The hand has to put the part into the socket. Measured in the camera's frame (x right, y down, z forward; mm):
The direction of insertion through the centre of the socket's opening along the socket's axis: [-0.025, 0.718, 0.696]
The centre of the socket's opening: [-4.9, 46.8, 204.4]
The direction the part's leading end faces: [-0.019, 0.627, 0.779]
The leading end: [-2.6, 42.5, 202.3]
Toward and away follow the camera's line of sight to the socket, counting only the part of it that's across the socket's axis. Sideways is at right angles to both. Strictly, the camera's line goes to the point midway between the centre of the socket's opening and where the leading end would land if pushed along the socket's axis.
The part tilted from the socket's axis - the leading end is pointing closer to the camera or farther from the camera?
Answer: farther

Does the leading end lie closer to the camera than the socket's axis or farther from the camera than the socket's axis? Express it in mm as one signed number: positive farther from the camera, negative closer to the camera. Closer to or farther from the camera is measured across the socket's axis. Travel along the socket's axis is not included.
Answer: 1.5

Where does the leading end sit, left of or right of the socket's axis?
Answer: right
